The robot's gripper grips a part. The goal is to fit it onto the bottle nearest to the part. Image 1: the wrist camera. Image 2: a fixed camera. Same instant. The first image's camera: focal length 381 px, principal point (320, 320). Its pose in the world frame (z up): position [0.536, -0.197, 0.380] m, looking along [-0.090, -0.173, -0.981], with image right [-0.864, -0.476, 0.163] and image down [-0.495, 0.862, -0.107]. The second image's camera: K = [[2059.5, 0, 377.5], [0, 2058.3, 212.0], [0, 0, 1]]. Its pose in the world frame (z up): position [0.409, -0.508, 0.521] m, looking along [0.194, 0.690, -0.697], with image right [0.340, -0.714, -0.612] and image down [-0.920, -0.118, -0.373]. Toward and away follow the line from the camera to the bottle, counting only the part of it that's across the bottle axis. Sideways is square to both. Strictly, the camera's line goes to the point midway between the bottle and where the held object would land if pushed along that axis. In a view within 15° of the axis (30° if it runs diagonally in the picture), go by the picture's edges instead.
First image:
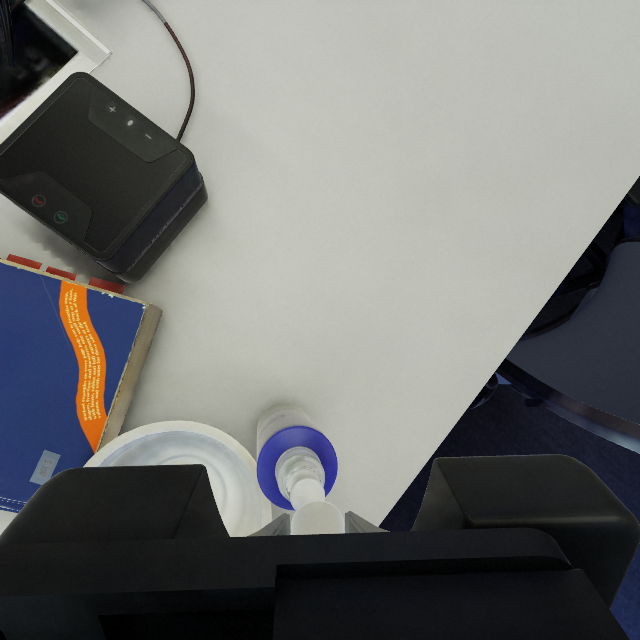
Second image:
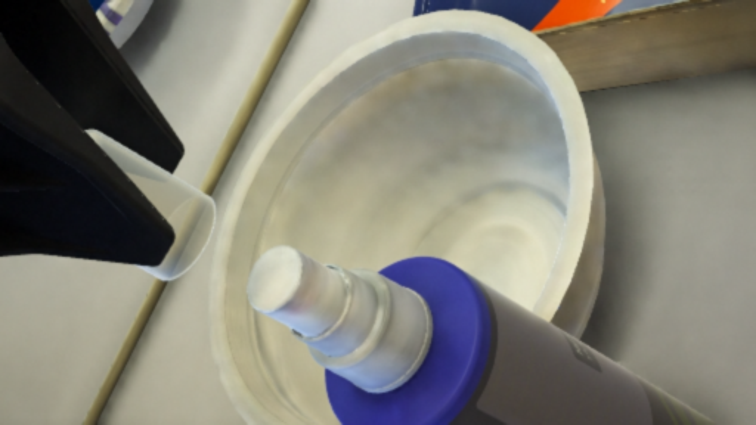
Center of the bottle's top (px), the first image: (307, 496)
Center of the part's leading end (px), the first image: (317, 526)
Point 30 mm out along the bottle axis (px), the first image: (317, 522)
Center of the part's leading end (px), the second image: (184, 237)
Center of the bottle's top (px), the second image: (272, 277)
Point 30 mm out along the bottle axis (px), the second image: (187, 231)
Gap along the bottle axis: 29 mm
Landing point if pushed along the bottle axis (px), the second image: (266, 281)
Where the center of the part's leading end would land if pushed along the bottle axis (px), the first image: (308, 501)
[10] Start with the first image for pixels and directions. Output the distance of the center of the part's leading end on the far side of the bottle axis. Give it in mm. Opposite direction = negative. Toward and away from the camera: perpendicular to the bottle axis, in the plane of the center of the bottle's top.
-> 2
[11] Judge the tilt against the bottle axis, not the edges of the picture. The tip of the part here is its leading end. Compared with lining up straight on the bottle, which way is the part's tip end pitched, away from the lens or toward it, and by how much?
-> Toward the lens, 4°
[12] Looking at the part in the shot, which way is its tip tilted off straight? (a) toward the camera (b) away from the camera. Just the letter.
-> a
